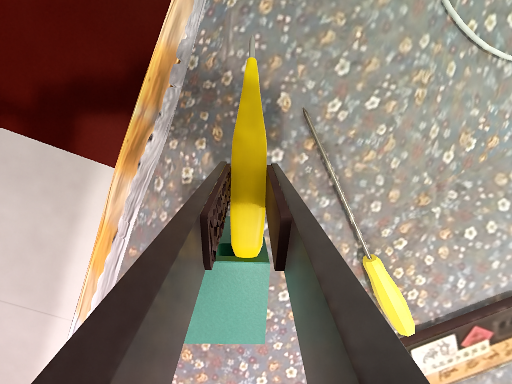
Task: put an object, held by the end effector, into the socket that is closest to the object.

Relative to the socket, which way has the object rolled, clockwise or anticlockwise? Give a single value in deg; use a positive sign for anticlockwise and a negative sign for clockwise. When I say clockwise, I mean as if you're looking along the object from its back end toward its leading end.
1

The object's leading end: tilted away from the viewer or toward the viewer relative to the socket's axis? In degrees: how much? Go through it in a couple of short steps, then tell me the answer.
If it were straight, the object would be seen about 62° from end-on
It's seen about 64° from end-on
Its back end leans 64 - 62 = 2° away from the viewer, so its leading end points toward the viewer
So: 2° toward

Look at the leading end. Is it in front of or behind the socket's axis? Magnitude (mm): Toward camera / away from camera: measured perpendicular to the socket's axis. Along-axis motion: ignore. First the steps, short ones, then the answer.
Leading end at (246, 253), socket at (233, 249)
Gap along the axis ≈ 2.2 mm
Pushed straight in, it lands at (246, 257)
Its miss has a component of 7.5 px toward the viewer
Scale that way ≈ 0.83 px/mm
Offset = 7.5 / 0.83 = 9.0 mm
So: 9.0 mm in front

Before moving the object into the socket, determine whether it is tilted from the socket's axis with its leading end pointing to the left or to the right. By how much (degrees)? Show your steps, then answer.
Leading end at (246, 253)
50 mm back along its center line: (249, 163)
If it were straight, that would be at (250, 163)
The difference has a component of 1.5 px to the left
At about 1.9 px/mm, that's 1.5 / 1.9 = 0.8 mm
Its back end leans asin(0.8 / 50) = 1° that way, so its leading end points to the right
So: 1° right

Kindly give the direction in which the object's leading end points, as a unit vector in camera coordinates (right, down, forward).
[-0.03, 0.99, 0.12]

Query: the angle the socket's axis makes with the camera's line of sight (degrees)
64
